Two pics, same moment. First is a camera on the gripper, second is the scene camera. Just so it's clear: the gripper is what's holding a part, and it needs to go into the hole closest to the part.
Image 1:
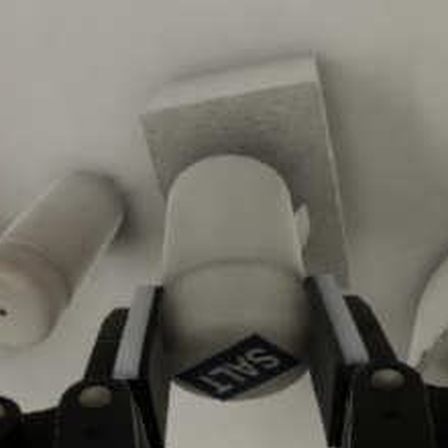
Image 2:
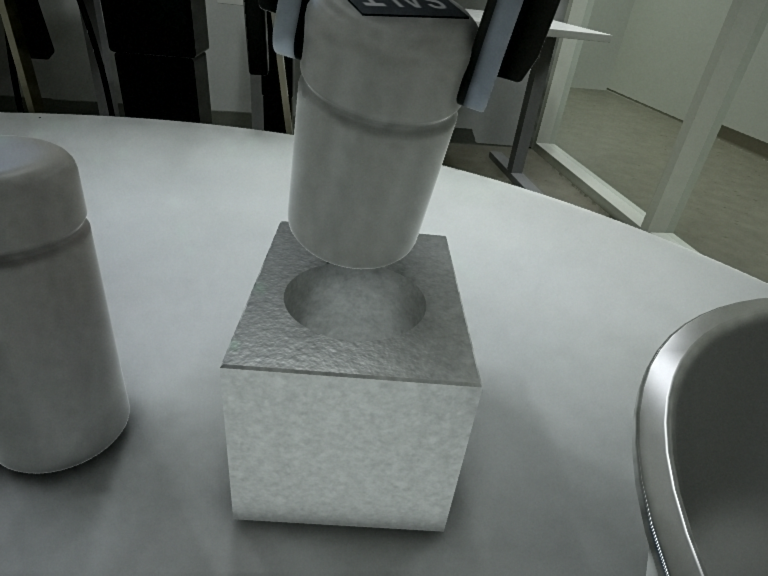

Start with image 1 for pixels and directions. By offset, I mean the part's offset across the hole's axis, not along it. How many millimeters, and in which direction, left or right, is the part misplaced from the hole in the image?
9.1 mm, left
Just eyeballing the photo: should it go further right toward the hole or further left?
It should go further right.
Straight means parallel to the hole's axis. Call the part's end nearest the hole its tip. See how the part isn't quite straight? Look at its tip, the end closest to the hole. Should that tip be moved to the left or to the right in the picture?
Right
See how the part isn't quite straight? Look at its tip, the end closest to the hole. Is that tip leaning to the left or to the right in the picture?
Left
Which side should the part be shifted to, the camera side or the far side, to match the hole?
The far side, 13.6 mm.
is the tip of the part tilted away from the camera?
no
